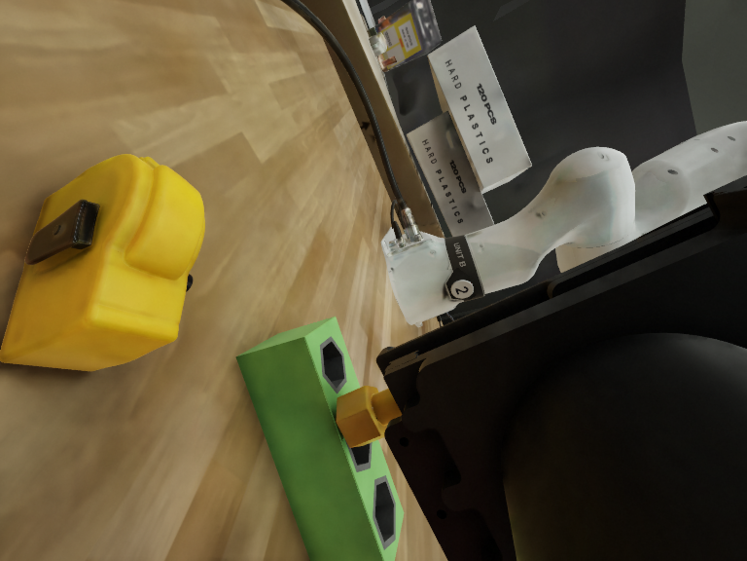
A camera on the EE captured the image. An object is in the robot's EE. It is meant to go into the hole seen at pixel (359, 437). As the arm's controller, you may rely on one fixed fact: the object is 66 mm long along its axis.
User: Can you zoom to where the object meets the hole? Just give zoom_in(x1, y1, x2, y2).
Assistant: zoom_in(250, 360, 410, 520)
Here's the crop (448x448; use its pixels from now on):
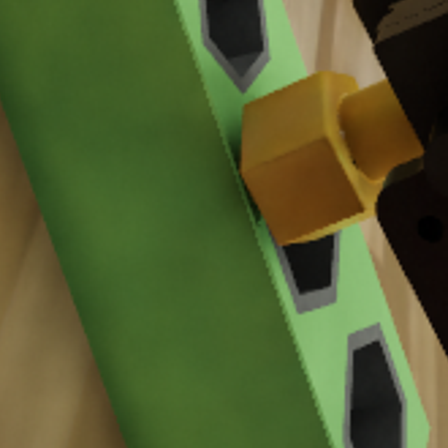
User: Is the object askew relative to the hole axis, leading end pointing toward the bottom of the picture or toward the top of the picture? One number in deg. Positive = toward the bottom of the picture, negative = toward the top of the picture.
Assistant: 9
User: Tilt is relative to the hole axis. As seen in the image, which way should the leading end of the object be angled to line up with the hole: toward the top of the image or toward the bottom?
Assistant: top
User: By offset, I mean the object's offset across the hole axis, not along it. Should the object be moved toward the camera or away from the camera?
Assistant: away from the camera
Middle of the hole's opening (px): (306, 217)
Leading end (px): (277, 172)
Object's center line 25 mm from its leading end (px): (392, 124)
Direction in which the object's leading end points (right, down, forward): [-0.86, 0.45, 0.23]
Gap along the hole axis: 4.3 mm
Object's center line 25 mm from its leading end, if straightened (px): (399, 147)
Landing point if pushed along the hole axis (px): (257, 176)
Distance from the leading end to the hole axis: 21.7 mm
